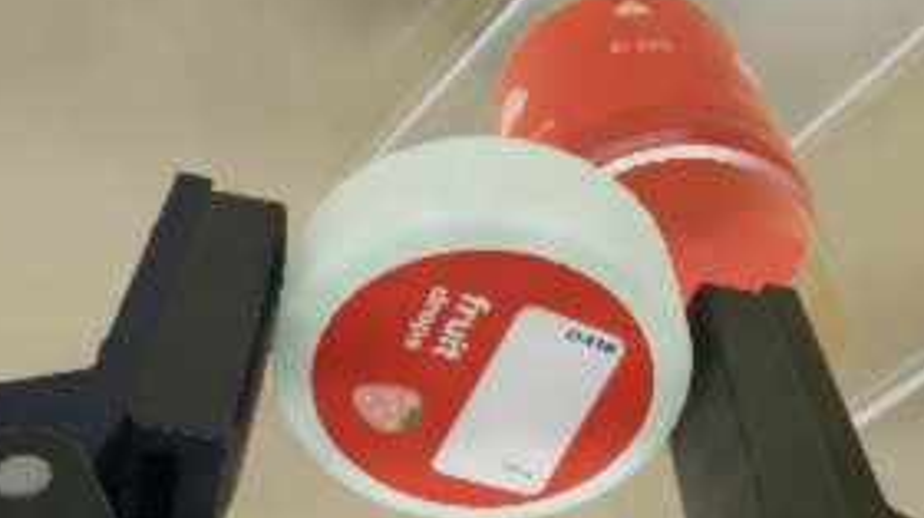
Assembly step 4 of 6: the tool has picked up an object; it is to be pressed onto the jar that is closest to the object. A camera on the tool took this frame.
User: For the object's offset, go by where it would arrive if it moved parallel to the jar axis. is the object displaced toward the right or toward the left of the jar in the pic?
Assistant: toward the left
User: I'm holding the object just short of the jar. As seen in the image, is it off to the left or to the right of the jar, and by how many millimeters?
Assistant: To the left, 29 mm
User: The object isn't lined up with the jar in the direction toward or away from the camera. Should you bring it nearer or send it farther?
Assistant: Farther
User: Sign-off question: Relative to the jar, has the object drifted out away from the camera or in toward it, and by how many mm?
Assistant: In toward the camera, 17 mm
